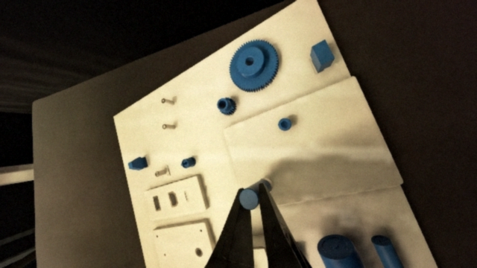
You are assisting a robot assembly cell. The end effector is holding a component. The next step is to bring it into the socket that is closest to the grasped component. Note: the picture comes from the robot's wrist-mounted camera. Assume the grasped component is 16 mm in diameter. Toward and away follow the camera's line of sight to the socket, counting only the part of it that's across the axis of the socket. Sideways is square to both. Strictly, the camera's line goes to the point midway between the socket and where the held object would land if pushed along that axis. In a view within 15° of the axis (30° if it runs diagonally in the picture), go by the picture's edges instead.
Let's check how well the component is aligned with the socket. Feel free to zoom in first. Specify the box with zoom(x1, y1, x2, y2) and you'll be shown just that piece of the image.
zoom(210, 140, 310, 240)
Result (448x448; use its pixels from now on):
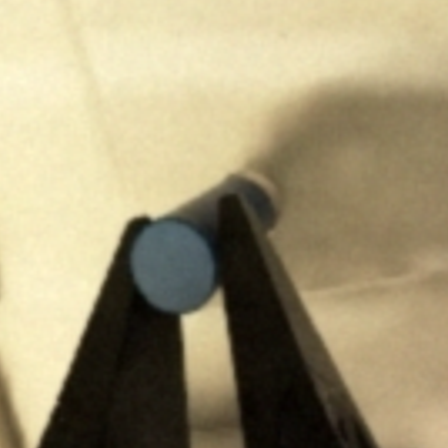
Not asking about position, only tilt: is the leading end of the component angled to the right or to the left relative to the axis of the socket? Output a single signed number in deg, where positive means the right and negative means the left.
6
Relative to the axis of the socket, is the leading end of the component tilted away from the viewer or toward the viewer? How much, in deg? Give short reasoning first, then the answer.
Leading end at (241, 210)
30 mm back along its center line: (204, 240)
If it were straight, that would be at (212, 262)
The difference has a component of 13.0 px toward the viewer
At about 4.65 px/mm, that's 13.0 / 4.65 = 2.8 mm
Its tail end leans asin(2.8 / 30) = 5° that way, so its leading end points away from the viewer
Answer: 5 degrees away
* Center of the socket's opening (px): (248, 203)
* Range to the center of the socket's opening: 17.9 cm
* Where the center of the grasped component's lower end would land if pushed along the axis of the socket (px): (248, 197)
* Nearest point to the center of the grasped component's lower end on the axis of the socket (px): (240, 217)
